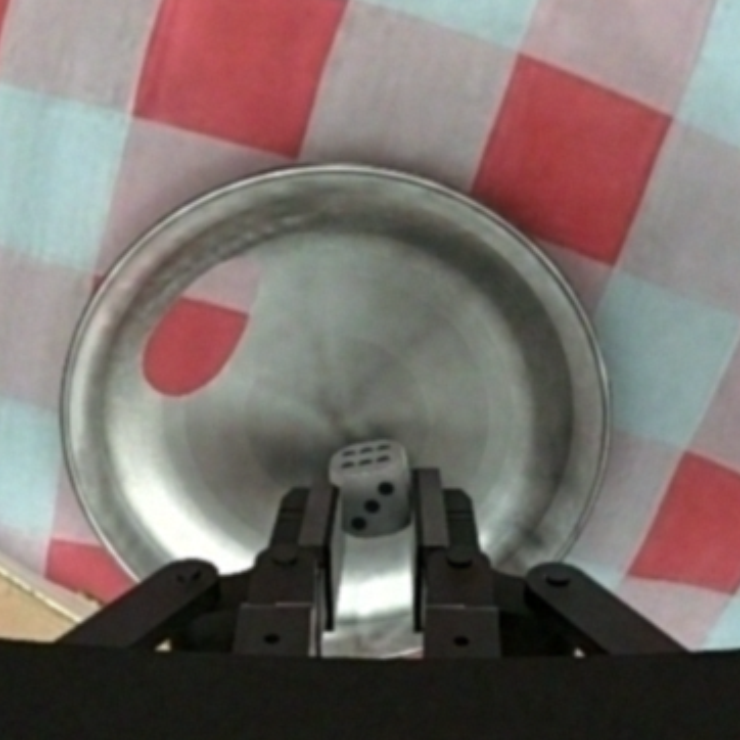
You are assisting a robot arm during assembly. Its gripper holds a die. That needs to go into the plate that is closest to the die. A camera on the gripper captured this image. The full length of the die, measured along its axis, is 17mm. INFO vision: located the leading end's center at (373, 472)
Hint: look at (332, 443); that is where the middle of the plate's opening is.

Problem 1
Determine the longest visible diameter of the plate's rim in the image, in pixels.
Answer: 527 px
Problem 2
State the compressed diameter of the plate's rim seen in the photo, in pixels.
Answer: 477 px
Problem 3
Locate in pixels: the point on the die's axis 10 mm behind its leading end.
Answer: (372, 491)
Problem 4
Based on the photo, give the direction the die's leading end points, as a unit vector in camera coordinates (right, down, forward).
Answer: [0.03, -0.42, 0.91]
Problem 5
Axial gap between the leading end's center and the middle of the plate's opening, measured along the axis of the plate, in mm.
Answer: 2.9 mm
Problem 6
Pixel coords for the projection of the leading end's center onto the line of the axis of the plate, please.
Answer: (332, 448)
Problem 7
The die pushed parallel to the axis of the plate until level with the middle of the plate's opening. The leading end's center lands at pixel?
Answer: (373, 467)
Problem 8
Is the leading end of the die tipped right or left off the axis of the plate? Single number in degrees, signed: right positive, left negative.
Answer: 1
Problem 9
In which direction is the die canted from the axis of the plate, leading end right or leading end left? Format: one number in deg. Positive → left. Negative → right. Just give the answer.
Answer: -1
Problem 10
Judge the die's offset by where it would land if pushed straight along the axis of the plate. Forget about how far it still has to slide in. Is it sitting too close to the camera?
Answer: No
